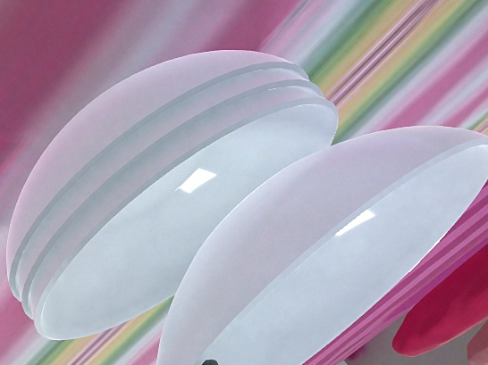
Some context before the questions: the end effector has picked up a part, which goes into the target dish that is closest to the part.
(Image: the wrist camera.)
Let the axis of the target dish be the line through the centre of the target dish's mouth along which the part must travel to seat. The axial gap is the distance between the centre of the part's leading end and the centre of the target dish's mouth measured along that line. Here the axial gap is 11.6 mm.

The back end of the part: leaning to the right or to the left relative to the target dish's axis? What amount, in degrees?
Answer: 3.4° right
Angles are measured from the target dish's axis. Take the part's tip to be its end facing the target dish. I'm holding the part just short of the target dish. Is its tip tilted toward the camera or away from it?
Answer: Away from the camera.
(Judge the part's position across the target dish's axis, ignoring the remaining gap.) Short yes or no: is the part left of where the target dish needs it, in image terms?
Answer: No
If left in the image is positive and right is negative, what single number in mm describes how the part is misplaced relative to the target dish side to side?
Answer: -12.4 mm
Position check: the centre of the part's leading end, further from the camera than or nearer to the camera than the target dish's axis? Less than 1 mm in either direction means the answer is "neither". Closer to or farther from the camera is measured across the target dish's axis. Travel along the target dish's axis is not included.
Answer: Nearer
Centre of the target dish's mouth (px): (192, 231)
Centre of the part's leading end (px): (265, 225)
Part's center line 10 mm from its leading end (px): (299, 262)
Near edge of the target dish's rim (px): (148, 187)
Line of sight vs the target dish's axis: 73.7°
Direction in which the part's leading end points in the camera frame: [-0.59, -0.72, 0.36]
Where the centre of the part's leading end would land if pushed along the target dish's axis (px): (230, 181)
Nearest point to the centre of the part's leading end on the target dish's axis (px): (224, 273)
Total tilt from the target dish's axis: 5.6°
